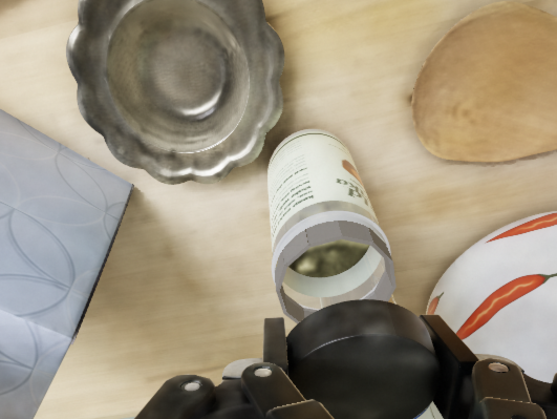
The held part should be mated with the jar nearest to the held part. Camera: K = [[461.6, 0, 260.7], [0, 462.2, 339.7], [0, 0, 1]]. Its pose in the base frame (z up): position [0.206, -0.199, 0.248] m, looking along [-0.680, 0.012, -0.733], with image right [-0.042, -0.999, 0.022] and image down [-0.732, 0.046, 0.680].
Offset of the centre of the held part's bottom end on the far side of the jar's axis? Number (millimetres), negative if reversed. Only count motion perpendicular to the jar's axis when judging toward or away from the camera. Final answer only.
8
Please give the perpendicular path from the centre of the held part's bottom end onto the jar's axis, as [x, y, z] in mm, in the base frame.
[7.3, 2.4, 0.0]
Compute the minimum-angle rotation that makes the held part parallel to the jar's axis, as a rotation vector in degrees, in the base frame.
[1, 1, 0]
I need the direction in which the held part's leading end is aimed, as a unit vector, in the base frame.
[0.02, -0.02, -1.00]
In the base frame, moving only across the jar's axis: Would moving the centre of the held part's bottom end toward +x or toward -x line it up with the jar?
+x
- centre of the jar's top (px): (336, 288)
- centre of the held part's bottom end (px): (353, 357)
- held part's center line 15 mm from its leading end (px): (360, 391)
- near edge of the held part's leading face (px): (340, 301)
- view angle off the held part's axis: 47 deg
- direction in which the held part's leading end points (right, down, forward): [-0.01, -0.70, 0.72]
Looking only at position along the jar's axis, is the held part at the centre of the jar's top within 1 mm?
no
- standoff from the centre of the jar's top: 29 mm
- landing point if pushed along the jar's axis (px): (340, 303)
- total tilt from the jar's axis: 2 deg
